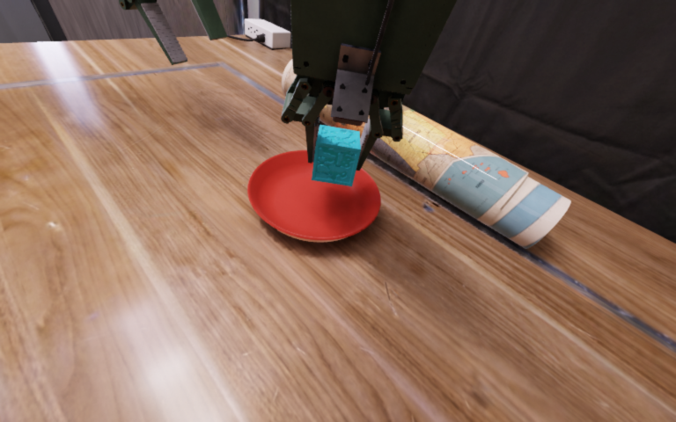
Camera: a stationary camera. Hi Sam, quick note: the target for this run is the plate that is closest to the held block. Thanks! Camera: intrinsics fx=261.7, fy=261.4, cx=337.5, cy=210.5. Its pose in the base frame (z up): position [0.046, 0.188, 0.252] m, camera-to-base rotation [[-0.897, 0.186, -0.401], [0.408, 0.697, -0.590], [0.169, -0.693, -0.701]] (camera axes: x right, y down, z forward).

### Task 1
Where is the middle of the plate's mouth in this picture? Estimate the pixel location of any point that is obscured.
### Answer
[317, 187]
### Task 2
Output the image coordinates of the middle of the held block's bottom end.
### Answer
[332, 172]
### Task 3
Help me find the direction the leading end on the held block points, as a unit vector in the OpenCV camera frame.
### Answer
[-0.16, 0.76, 0.63]
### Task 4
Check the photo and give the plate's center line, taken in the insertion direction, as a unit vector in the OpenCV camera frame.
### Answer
[-0.17, 0.69, 0.70]
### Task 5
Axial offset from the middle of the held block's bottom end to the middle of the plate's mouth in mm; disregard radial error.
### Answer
18.5 mm
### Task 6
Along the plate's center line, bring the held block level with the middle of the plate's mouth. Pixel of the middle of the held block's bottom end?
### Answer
[330, 183]
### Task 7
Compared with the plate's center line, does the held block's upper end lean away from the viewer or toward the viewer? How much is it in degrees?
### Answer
away, 5°
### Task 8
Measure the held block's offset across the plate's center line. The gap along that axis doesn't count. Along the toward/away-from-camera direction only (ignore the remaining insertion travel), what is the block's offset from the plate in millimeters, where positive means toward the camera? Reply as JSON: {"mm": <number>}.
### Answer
{"mm": -12.5}
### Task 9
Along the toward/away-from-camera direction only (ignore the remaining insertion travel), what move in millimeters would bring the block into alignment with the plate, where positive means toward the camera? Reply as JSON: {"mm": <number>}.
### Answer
{"mm": 12.5}
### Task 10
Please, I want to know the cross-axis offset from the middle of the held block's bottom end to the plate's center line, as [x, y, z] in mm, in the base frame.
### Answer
[20.9, 2.8, 0.0]
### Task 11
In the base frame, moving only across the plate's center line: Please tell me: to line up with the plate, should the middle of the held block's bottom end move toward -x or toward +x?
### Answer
+x
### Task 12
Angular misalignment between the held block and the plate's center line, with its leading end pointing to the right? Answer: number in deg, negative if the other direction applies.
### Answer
1
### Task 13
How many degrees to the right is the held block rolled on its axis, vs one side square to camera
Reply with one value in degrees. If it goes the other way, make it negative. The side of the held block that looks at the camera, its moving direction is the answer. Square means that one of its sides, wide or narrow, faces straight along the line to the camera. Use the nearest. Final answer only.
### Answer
3
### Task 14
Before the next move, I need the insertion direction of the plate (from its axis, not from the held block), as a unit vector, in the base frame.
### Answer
[0.00, 0.00, -1.00]
